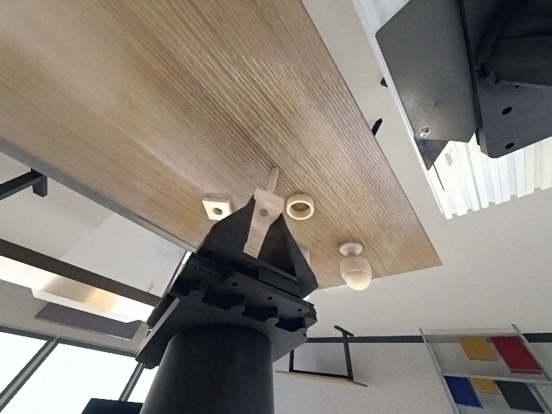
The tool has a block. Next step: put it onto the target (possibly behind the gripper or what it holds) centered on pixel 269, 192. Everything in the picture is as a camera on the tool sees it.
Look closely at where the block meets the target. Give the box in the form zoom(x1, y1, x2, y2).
zoom(220, 150, 320, 250)
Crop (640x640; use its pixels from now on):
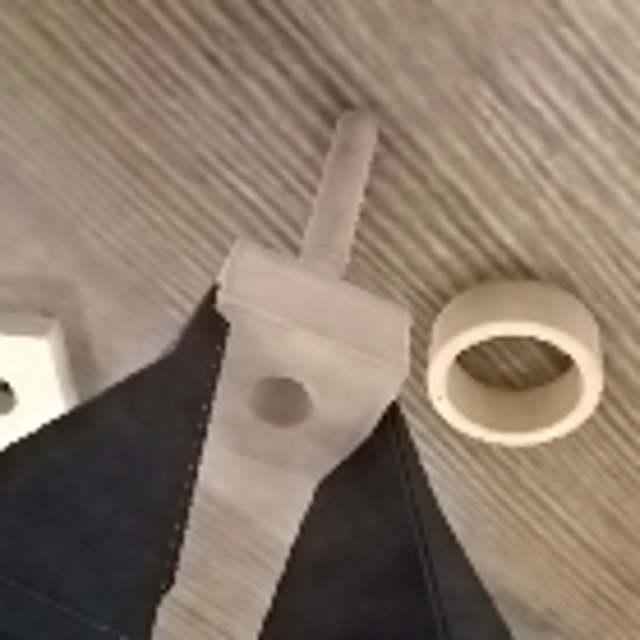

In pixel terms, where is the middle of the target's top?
[320, 270]

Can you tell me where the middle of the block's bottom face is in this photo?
[293, 337]

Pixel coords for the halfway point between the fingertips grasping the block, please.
[292, 370]

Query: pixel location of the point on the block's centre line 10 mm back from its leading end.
[285, 377]

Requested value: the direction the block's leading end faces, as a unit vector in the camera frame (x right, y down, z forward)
[0.08, -0.64, 0.76]

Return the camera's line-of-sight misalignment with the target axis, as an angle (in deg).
38.9°

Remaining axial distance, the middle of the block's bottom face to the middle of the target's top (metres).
0.0217 m

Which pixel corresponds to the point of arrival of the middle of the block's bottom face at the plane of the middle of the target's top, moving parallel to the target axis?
[314, 256]

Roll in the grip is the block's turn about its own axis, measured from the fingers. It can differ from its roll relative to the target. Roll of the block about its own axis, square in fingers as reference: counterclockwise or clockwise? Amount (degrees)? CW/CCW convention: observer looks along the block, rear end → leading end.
counterclockwise, 12.2°

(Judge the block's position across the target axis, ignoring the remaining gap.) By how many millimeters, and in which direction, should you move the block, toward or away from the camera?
2.8 mm away from the camera

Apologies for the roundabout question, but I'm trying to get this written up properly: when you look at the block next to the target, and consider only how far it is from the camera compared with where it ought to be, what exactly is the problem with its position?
It's too close to the camera

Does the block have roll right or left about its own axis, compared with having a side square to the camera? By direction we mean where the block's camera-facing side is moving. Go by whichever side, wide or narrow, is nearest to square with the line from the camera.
right

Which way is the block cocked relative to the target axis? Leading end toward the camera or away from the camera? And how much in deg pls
away, 3.2°

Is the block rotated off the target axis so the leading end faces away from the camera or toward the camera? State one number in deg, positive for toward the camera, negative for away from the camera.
-3.2
